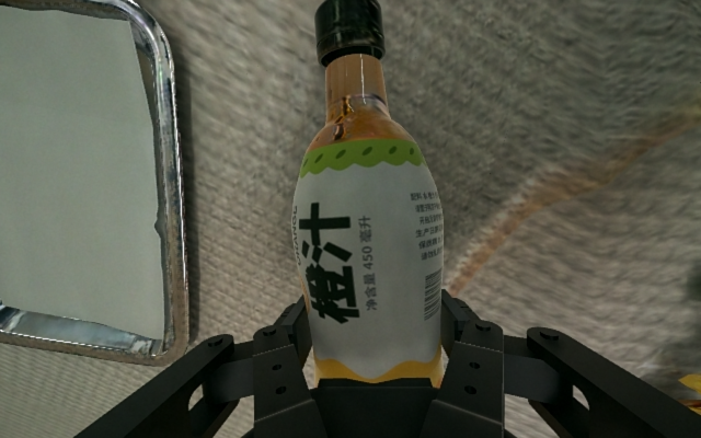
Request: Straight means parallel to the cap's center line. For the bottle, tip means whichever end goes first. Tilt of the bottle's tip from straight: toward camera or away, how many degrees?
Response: Away, 12°
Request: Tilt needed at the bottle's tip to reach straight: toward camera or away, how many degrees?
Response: Toward, 12°
